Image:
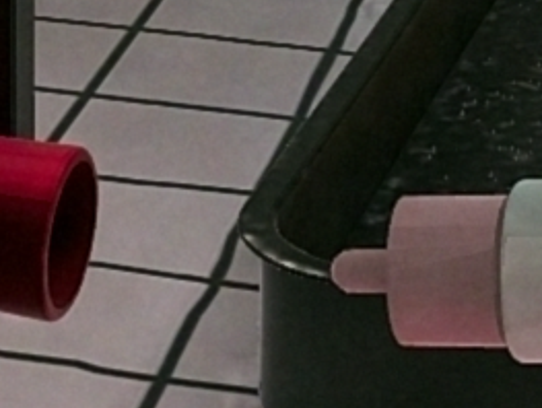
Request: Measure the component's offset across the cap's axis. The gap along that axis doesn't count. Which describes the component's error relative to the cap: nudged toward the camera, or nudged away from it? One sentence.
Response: It's nudged toward the camera.
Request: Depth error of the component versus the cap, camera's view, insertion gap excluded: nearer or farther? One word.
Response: nearer
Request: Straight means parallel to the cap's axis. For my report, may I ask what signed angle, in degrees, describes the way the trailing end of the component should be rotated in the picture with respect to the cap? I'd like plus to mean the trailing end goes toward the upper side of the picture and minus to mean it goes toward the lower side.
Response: -9°
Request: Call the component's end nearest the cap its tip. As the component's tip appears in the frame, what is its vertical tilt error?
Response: Tip tilted down
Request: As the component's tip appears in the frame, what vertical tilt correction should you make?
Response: Tip tilted up
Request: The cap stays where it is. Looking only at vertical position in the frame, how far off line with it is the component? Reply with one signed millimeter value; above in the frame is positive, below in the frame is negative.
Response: +0.7 mm
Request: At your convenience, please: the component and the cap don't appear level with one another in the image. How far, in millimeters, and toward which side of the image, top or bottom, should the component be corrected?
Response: Toward the bottom, 0.7 mm
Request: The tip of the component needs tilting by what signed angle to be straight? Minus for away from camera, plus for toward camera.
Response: +5°
